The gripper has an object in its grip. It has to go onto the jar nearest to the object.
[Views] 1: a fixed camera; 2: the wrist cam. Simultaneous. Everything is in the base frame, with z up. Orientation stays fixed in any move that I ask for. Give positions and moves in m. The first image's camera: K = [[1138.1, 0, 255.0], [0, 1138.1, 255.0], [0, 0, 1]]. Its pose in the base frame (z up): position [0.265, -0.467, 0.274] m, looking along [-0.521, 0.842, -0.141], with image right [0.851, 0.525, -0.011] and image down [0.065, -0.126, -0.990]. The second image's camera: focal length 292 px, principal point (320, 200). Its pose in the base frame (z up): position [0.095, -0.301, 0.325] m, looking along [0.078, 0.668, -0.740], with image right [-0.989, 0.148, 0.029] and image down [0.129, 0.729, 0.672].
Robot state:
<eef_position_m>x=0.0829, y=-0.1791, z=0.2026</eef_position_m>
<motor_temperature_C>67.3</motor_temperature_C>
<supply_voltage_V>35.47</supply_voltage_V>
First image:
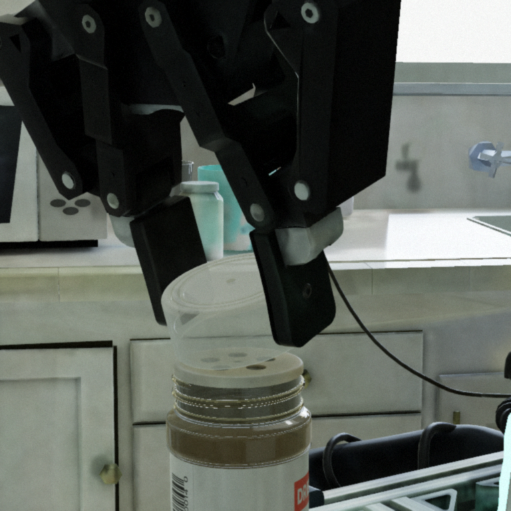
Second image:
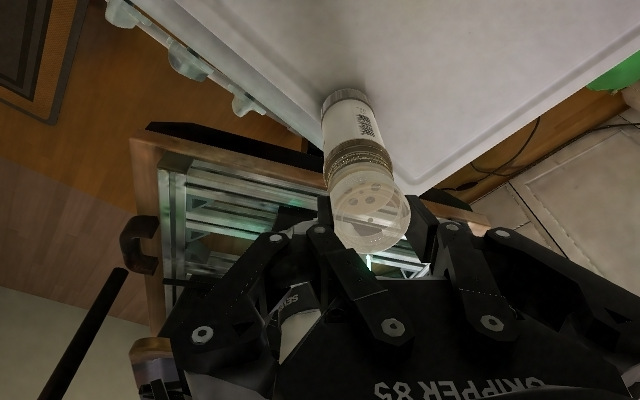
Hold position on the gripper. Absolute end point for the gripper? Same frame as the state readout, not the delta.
x=0.0829, y=-0.1791, z=0.2026
